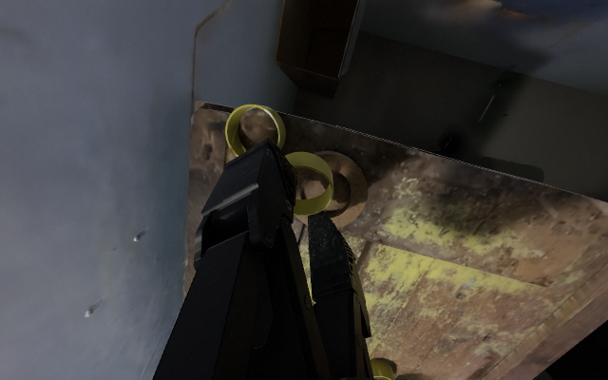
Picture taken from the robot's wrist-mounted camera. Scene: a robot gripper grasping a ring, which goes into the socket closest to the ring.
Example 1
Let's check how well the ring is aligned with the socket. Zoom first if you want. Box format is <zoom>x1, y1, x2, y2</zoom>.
<zoom>180, 40, 380, 240</zoom>
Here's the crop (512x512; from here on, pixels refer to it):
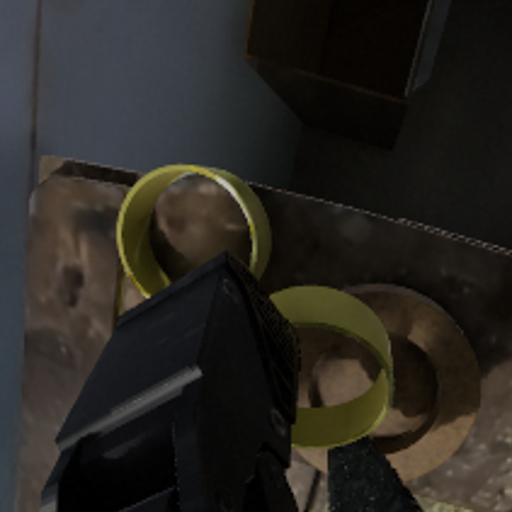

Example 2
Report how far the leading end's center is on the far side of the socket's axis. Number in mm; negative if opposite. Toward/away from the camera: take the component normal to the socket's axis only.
-21.5

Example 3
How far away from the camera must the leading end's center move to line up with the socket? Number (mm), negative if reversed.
+21.5

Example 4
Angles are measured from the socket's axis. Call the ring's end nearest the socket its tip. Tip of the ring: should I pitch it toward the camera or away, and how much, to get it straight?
Away, 19°

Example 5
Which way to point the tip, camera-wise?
Away from the camera.

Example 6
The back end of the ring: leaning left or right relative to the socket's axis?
right

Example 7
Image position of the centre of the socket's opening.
(374, 396)

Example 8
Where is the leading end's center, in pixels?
(314, 353)

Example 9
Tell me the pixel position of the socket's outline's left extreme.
(307, 387)

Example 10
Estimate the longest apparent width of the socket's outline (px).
133

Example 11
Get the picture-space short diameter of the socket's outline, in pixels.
124

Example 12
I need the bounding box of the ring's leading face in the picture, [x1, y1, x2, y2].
[238, 284, 390, 410]

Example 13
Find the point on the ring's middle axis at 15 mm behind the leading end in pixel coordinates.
(311, 382)

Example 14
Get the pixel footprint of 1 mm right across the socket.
2.6

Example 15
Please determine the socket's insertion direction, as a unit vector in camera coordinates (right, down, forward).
[0.10, -0.35, 0.93]

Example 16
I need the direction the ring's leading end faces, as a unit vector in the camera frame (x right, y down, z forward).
[0.05, -0.64, 0.77]

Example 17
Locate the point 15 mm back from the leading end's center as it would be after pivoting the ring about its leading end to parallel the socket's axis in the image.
(308, 368)

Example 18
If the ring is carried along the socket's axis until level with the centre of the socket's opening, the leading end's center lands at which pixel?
(320, 336)
